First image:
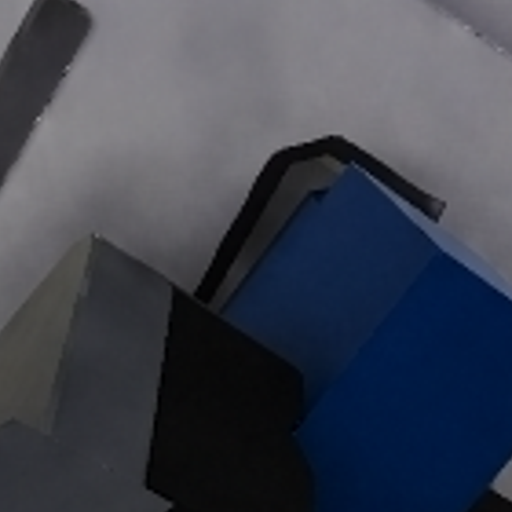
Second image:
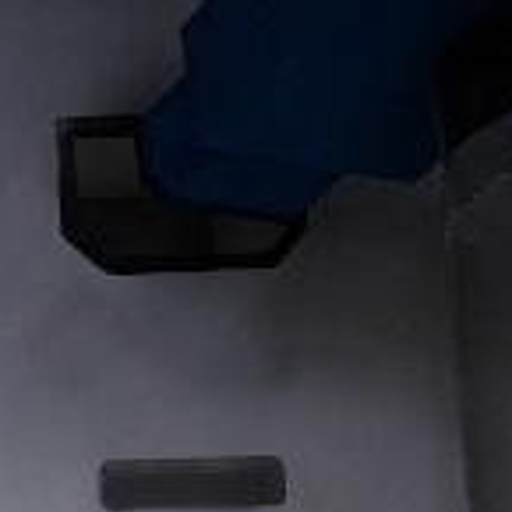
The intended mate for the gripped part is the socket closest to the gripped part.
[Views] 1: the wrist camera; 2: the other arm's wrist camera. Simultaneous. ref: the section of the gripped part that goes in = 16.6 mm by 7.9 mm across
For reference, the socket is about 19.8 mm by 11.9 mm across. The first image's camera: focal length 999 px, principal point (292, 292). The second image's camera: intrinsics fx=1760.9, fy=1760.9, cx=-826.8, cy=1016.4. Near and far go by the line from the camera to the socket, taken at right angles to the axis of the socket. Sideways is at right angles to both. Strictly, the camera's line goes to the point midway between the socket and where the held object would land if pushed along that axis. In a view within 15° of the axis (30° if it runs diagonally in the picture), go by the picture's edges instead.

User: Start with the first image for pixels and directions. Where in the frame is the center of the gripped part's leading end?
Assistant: (299, 281)
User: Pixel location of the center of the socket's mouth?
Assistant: (305, 277)
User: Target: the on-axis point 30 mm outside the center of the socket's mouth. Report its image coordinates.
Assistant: (396, 342)
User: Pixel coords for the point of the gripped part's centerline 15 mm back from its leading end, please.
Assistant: (346, 363)
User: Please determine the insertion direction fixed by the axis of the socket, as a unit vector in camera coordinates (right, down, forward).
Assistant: [-0.16, -0.14, 0.98]
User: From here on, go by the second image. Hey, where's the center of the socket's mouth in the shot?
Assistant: (183, 192)
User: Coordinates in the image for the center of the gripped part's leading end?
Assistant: (218, 177)
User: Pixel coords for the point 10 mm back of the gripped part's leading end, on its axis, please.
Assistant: (308, 95)
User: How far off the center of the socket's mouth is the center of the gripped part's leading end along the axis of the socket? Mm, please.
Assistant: 4.6 mm
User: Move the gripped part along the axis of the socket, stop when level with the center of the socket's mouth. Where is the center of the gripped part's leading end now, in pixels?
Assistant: (188, 204)
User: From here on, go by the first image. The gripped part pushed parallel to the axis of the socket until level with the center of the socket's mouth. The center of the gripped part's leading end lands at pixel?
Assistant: (290, 274)
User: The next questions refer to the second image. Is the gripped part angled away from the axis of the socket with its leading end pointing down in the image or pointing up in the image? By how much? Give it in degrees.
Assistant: 0.6° down
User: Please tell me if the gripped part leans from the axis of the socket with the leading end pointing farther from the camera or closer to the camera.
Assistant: Closer
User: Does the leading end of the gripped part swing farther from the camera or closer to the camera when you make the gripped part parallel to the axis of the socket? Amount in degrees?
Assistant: 14.3° farther
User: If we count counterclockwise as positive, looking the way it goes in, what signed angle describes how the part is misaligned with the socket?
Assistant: -4.3°
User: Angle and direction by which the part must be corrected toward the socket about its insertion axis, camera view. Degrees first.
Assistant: 4.3° counterclockwise
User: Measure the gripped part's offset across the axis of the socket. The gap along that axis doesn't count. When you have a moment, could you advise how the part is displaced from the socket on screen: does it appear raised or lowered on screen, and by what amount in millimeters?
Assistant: Lowered, 1.2 mm
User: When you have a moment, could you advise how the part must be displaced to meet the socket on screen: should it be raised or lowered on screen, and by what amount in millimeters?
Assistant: Raised, 1.2 mm
